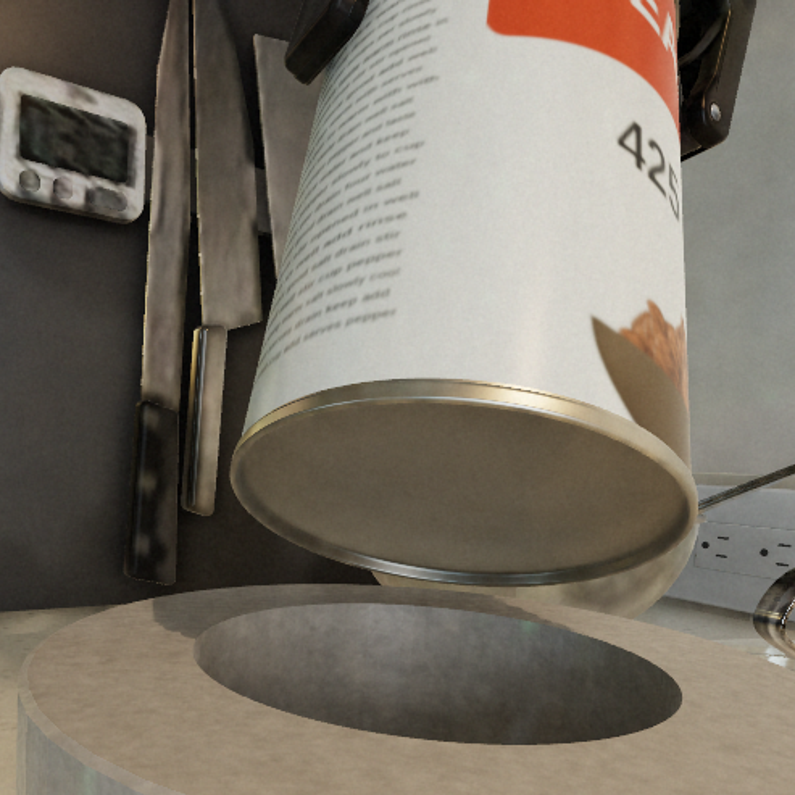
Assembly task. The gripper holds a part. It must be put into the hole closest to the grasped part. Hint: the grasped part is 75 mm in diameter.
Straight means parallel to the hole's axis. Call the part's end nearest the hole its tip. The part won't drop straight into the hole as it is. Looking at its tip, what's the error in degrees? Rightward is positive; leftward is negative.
-2°
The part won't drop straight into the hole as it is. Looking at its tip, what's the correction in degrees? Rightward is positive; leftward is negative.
+2°
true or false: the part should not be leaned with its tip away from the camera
false
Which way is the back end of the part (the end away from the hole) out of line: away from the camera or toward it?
Away from the camera
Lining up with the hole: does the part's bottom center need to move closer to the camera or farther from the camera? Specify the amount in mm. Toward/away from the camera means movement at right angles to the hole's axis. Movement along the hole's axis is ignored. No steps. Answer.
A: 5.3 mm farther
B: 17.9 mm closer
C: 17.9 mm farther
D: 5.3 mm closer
D
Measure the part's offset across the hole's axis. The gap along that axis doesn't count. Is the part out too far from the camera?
Yes
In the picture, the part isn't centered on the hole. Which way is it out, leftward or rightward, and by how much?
Rightward, 2.2 mm
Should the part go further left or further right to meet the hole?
left
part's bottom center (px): [446, 518]
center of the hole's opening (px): [424, 651]
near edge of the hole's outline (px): [415, 738]
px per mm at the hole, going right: 6.1
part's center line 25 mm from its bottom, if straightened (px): [456, 369]
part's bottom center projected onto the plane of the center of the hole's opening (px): [438, 644]
